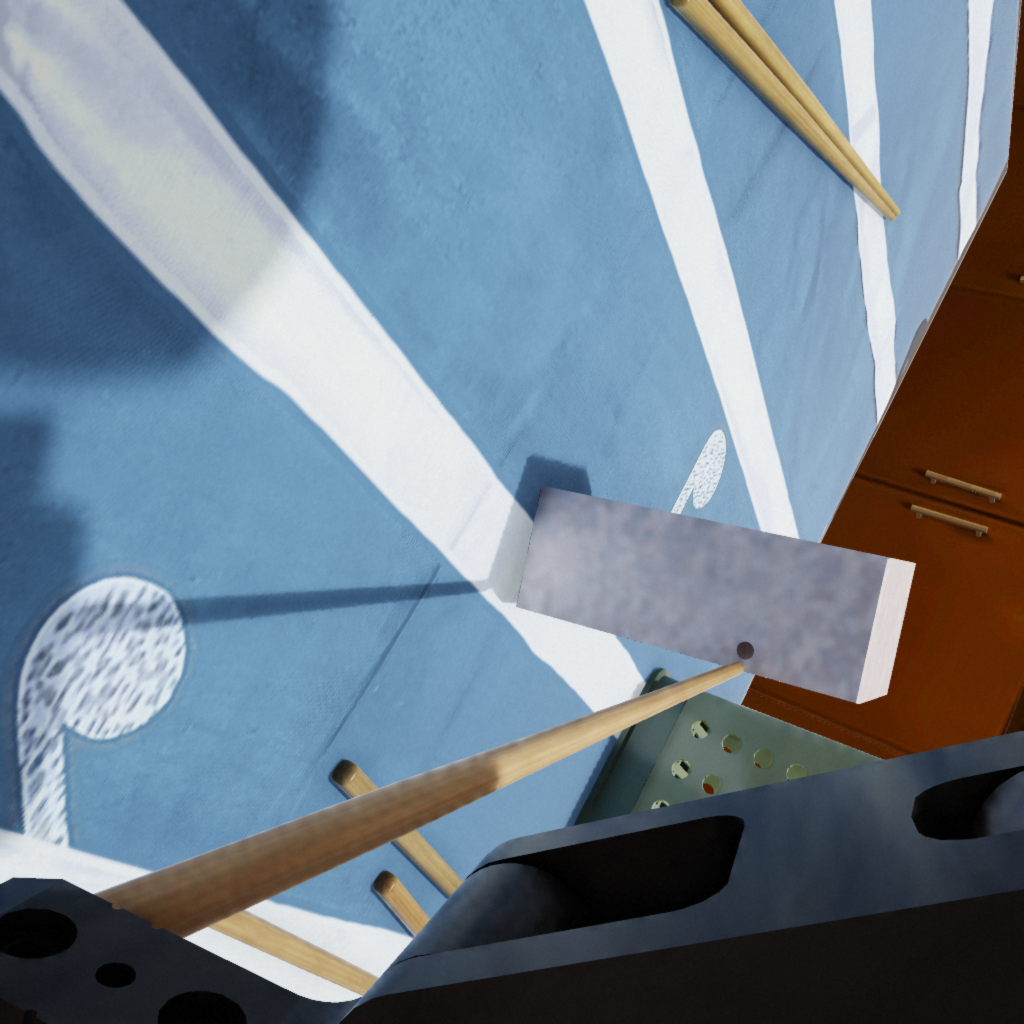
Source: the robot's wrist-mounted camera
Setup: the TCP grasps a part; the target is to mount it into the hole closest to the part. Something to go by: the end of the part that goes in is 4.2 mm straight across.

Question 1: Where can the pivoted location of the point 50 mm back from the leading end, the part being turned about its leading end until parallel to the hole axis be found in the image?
x=673, y=676

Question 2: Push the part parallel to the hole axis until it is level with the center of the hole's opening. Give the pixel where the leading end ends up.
x=741, y=666

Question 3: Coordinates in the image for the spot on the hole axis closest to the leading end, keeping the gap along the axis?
x=743, y=650

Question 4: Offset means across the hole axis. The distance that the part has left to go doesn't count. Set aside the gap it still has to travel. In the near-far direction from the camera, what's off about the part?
It's too far from the camera.

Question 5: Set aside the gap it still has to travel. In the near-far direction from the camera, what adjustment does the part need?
Move it nearer the camera.

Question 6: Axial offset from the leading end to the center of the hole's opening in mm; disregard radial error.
1.2 mm

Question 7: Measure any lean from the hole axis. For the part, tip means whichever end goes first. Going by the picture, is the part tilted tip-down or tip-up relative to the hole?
tip-up

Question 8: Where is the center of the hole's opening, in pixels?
x=745, y=650

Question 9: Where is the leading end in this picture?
x=740, y=666

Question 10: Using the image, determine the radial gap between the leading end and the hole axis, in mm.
4.8 mm
